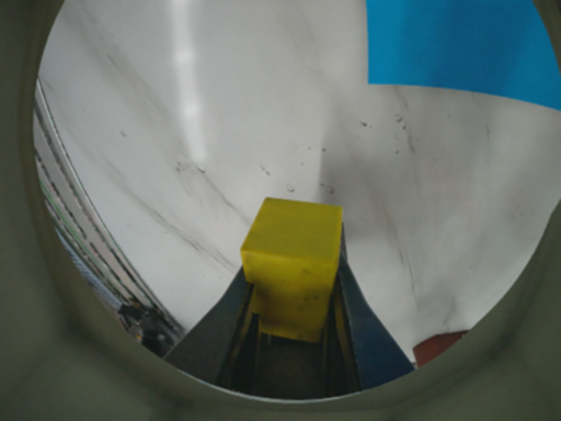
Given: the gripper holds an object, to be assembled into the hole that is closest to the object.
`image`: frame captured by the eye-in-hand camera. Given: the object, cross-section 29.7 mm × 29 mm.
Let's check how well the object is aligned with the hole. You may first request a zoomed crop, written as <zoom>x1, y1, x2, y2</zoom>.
<zoom>200, 180, 430, 410</zoom>
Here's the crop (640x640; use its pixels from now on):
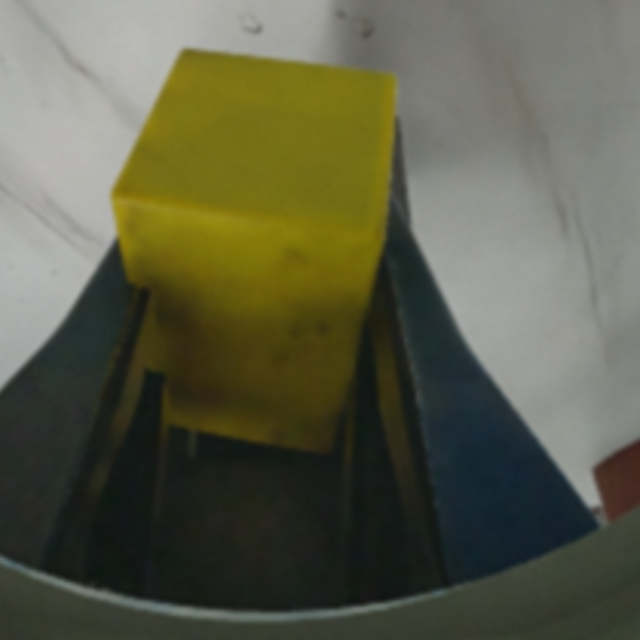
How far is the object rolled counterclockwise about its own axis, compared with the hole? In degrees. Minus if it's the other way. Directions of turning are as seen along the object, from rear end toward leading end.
-9.3
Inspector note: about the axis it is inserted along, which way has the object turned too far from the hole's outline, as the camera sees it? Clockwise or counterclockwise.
clockwise
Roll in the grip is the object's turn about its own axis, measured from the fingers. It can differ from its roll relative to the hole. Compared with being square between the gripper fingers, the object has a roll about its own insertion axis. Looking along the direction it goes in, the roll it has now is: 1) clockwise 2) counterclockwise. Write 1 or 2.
1
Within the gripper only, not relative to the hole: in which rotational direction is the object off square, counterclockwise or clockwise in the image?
Clockwise
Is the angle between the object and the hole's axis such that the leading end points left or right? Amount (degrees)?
1.0° right
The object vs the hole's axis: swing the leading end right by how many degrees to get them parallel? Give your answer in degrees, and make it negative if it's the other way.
-1.0
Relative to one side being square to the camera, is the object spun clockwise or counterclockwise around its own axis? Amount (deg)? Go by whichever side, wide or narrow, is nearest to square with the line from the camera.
9.6° clockwise
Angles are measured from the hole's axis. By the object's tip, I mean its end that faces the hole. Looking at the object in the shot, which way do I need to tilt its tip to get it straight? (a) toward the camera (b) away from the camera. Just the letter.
b
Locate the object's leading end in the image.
(259, 369)
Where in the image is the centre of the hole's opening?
(282, 382)
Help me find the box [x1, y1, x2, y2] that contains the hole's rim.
[187, 304, 371, 464]
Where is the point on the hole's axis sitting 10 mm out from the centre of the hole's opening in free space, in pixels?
(285, 362)
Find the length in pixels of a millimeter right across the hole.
5.4
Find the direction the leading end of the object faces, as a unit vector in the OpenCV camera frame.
[0.02, 0.79, 0.61]
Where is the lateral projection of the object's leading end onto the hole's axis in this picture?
(284, 369)
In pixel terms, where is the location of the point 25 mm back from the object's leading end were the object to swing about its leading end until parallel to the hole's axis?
(263, 307)
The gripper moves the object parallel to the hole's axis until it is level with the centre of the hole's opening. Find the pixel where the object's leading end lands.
(259, 382)
